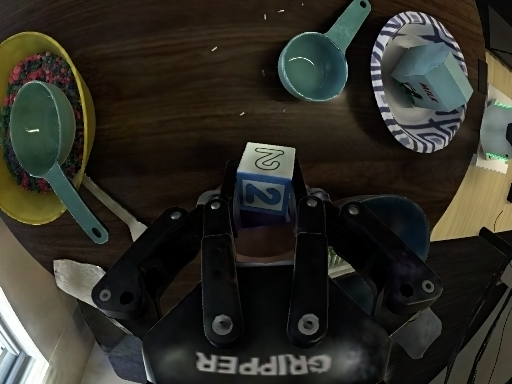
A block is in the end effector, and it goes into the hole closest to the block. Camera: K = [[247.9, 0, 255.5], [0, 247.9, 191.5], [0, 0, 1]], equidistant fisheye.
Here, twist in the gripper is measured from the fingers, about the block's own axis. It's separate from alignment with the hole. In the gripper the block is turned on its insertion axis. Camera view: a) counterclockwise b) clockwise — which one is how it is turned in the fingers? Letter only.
b

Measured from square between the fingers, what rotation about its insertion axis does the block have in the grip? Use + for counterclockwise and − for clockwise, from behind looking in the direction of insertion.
-10°

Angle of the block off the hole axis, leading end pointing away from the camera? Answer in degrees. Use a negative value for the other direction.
+2

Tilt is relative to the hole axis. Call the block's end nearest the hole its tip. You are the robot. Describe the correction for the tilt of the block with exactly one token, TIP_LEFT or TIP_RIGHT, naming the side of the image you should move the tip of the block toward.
TIP_RIGHT

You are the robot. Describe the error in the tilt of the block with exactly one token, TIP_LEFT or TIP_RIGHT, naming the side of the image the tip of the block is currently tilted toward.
TIP_LEFT

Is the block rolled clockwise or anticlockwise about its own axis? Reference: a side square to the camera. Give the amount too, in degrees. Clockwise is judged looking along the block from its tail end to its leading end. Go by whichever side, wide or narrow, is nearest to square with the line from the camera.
6° clockwise

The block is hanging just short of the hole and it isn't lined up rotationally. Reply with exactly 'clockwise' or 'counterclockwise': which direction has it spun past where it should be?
clockwise

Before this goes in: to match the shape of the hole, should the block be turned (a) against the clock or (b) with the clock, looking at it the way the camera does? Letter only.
a
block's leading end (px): (265, 195)
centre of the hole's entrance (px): (262, 206)
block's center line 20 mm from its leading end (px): (267, 172)
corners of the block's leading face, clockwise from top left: (247, 177), (290, 182), (286, 216), (237, 209)
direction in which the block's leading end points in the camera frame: [-0.01, 0.71, 0.70]
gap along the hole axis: 1.1 cm
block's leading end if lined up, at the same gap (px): (261, 195)
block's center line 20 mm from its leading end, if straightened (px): (264, 171)
